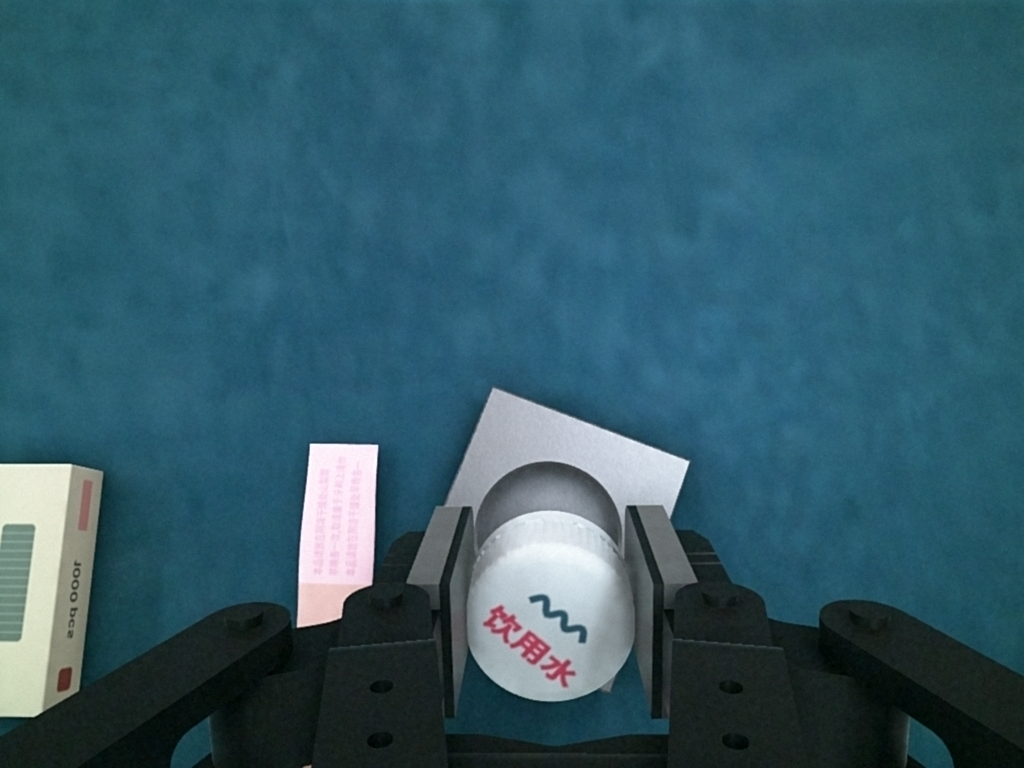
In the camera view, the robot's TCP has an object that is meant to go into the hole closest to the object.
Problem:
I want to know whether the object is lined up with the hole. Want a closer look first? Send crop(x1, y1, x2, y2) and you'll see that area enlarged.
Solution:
crop(340, 290, 790, 740)
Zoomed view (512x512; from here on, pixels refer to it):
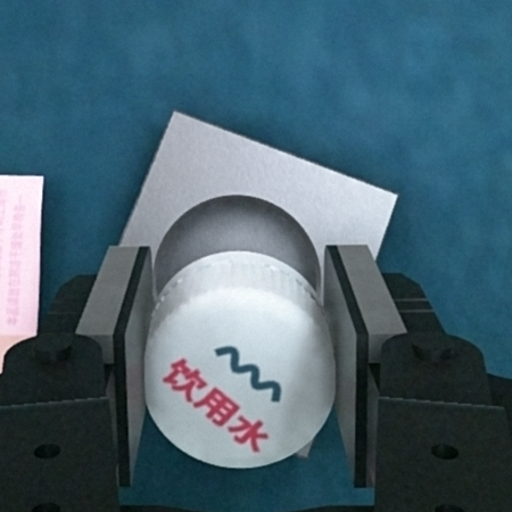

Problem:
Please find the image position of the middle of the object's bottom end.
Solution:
[238, 336]

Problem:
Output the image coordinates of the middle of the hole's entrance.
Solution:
[236, 278]

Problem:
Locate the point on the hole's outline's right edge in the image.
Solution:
[321, 278]

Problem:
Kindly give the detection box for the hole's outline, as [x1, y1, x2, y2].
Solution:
[152, 195, 321, 366]

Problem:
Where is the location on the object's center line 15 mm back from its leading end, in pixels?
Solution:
[238, 379]

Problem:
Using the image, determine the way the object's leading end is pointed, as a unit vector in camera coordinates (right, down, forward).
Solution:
[0.04, -0.21, 0.98]

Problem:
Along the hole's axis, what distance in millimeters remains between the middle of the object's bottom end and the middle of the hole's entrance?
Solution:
Hard to tell when looking along the axis: probably 11 to 31 mm. A look from the side would help.

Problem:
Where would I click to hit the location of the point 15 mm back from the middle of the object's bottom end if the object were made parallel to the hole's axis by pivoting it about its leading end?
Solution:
[239, 338]

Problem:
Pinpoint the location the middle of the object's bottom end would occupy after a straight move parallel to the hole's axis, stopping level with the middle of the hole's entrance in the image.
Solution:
[236, 334]

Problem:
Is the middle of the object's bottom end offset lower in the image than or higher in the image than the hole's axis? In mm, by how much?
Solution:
lower, 10.3 mm

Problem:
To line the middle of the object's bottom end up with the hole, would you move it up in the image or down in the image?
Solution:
up

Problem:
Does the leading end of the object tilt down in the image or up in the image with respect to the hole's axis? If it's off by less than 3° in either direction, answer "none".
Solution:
up
